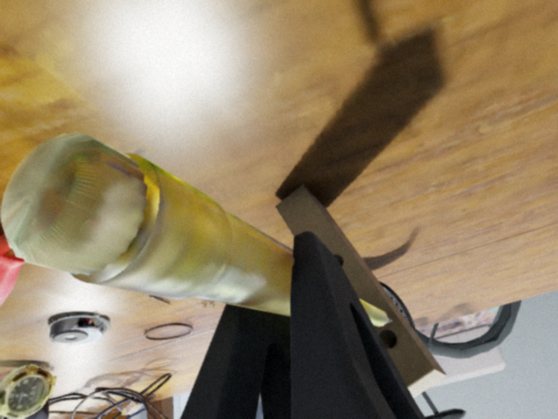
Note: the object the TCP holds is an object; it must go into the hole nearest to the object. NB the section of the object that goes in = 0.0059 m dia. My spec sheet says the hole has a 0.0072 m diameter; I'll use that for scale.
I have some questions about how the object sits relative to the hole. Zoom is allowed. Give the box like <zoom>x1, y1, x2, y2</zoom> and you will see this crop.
<zoom>340, 260, 440, 360</zoom>
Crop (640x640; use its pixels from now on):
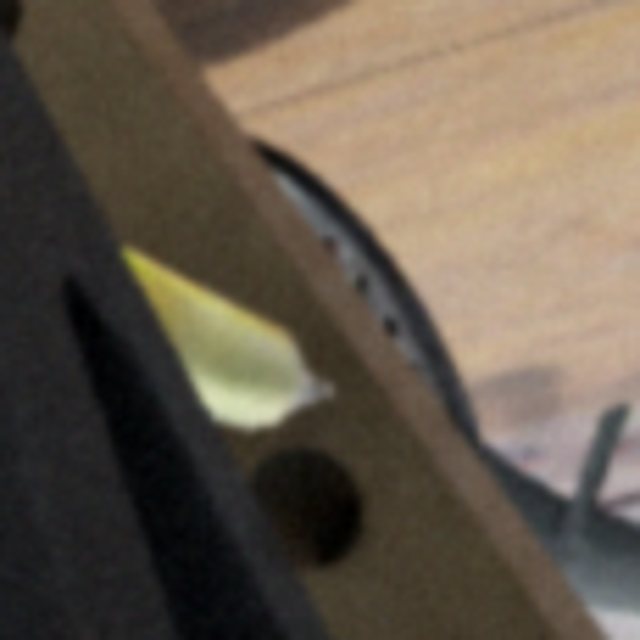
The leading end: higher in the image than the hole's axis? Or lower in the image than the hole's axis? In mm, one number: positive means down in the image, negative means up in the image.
-6.1
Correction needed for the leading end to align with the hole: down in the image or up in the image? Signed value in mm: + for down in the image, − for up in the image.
6.1
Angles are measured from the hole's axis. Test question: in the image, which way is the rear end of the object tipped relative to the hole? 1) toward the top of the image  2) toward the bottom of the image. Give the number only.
2
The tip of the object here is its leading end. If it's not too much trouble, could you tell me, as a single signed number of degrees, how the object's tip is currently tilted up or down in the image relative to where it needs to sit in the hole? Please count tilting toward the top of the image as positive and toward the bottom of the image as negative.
+5°
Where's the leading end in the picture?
(312, 396)
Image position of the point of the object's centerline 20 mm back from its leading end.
(230, 365)
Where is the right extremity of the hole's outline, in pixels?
(362, 503)
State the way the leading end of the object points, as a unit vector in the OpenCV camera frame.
[0.45, 0.31, 0.84]
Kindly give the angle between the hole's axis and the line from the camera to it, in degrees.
16
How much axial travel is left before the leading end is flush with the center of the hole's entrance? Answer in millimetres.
1.4 mm
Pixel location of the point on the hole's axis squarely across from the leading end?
(295, 504)
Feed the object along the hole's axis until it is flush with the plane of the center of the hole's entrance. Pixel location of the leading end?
(318, 400)
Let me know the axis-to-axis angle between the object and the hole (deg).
5
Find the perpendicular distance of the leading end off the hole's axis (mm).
6.4
